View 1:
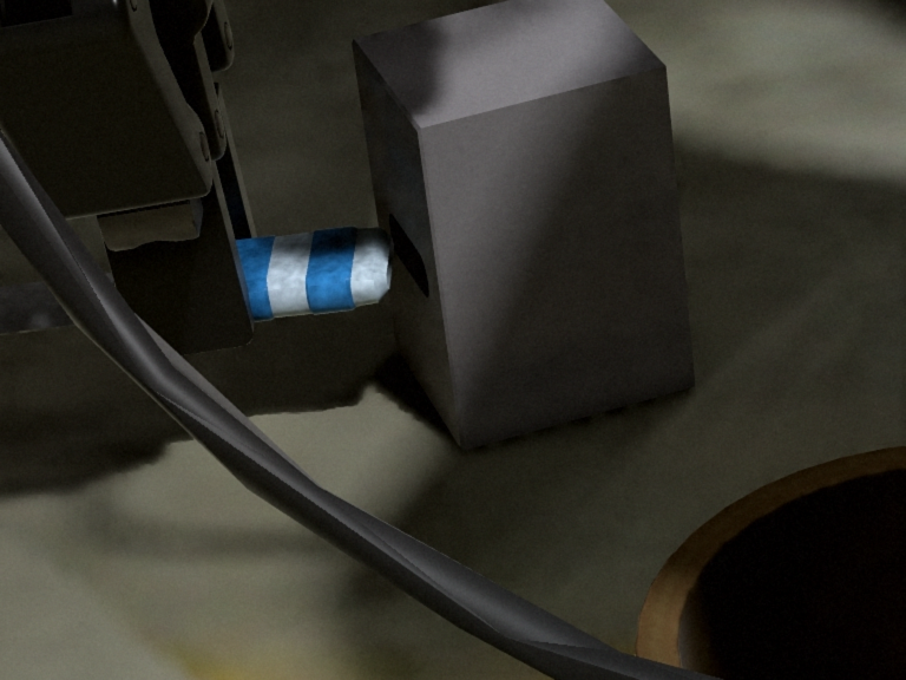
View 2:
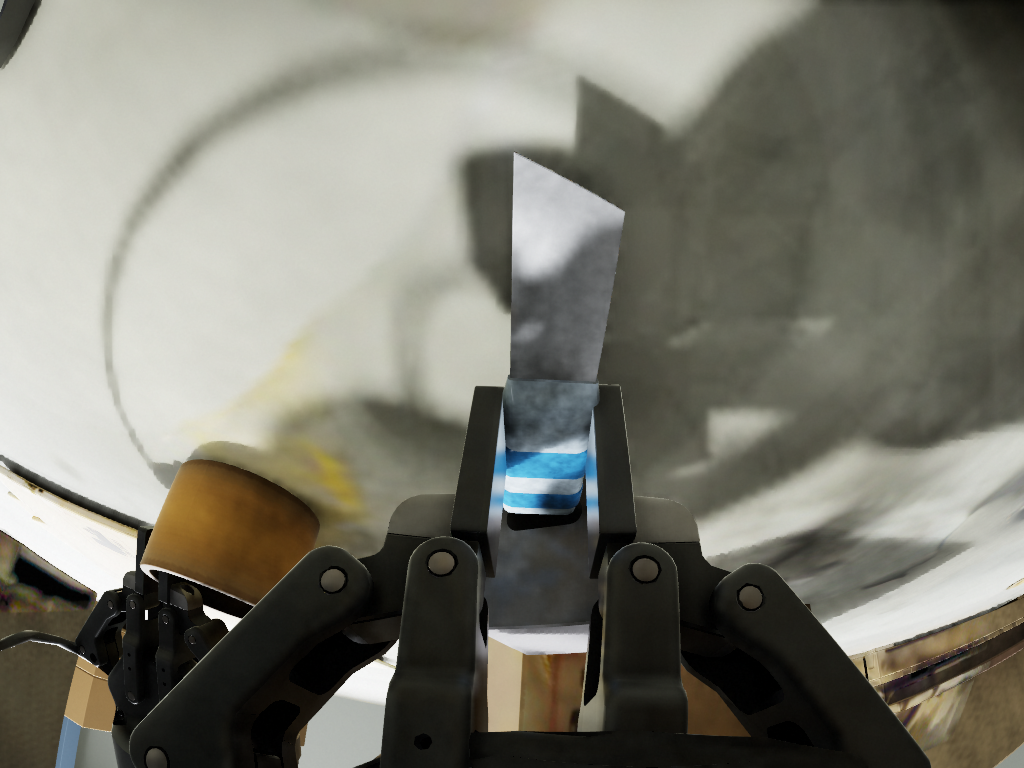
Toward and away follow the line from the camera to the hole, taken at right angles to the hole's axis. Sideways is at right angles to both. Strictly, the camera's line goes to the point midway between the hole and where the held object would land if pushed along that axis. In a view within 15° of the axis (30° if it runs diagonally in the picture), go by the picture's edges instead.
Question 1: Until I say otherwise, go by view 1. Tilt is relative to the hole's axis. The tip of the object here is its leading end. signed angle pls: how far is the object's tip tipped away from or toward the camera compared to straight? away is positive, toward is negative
-20°

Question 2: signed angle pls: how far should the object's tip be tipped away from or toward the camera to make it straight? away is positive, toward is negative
+20°

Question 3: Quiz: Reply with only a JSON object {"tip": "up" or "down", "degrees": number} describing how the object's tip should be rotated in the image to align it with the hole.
{"tip": "up", "degrees": 8}

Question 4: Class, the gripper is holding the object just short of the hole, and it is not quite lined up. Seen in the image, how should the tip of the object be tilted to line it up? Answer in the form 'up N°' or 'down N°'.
up 8°

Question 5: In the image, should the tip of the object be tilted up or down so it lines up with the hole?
up
